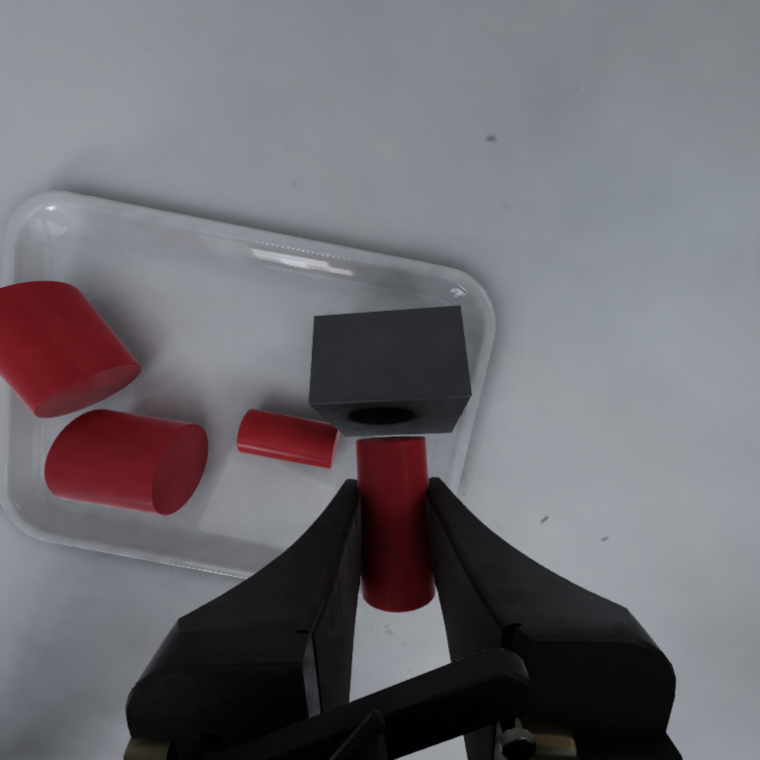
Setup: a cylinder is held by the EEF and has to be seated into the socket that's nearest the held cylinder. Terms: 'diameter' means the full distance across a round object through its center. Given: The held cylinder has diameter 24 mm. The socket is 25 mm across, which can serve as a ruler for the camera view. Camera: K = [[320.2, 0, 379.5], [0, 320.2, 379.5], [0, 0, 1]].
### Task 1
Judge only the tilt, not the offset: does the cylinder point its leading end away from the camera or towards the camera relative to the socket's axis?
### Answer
Towards
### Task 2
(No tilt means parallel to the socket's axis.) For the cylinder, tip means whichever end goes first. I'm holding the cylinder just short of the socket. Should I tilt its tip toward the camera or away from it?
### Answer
Away from the camera.
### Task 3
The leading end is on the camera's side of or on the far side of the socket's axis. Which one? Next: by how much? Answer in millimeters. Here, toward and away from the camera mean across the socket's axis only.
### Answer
2.9 mm to the camera's side
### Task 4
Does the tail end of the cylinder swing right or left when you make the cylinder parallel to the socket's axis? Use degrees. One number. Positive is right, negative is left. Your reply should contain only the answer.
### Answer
-1
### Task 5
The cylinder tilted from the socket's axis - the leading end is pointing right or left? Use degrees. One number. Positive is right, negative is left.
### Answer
-1
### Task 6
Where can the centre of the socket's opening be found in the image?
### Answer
(381, 416)
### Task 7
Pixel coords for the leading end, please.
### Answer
(390, 438)
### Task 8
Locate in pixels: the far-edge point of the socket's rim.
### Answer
(382, 424)
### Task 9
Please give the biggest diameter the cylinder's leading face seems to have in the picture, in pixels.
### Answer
70
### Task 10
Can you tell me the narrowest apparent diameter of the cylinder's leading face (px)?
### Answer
5
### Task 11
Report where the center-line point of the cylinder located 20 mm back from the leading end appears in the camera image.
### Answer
(393, 498)
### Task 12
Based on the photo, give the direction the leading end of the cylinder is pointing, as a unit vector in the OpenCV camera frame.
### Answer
[-0.05, -0.99, 0.12]
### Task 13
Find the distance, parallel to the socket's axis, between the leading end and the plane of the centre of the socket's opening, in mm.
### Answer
8.4 mm
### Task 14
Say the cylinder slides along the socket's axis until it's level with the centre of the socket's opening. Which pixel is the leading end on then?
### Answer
(390, 414)
